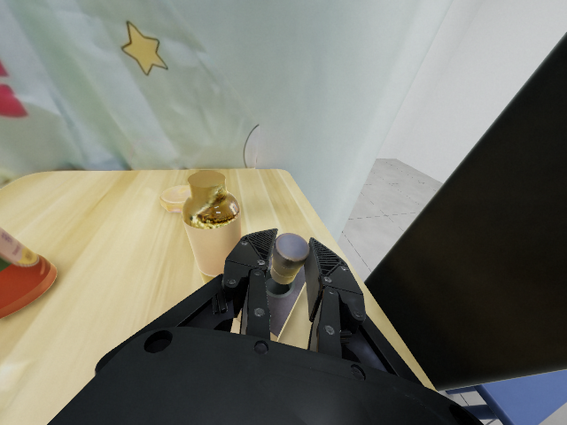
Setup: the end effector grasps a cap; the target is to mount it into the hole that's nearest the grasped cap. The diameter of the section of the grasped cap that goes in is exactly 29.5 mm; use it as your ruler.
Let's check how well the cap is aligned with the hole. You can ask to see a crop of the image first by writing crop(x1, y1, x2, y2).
crop(230, 220, 330, 320)
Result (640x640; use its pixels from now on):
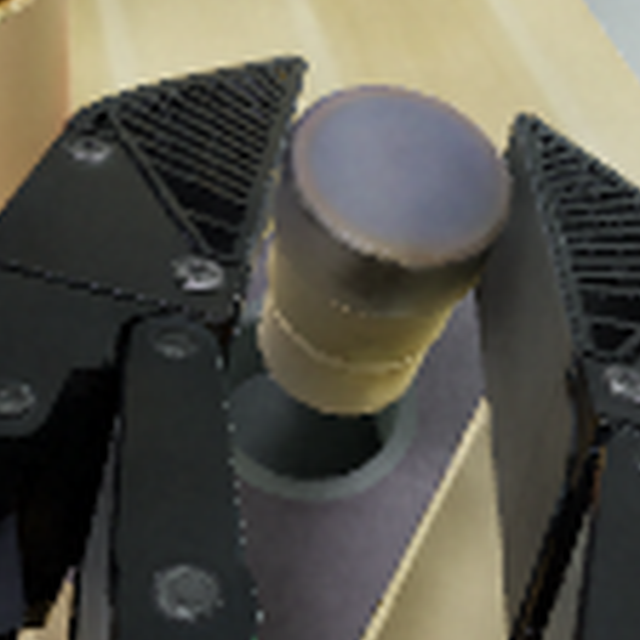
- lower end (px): [338, 340]
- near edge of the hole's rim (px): [288, 478]
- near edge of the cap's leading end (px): [323, 414]
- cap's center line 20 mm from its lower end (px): [362, 268]
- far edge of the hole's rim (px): [325, 308]
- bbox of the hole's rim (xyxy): [214, 307, 400, 480]
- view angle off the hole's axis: 29.9 deg
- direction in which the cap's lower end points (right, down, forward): [-0.19, 0.77, 0.61]
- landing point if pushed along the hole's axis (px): [327, 392]
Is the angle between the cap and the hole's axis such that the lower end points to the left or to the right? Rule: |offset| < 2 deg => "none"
left
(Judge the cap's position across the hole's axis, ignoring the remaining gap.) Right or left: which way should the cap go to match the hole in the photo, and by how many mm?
Left, 3.4 mm
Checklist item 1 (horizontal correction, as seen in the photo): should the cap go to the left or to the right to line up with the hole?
Left
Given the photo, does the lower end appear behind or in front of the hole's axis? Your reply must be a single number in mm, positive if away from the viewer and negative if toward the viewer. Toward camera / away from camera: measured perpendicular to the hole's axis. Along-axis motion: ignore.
-0.1
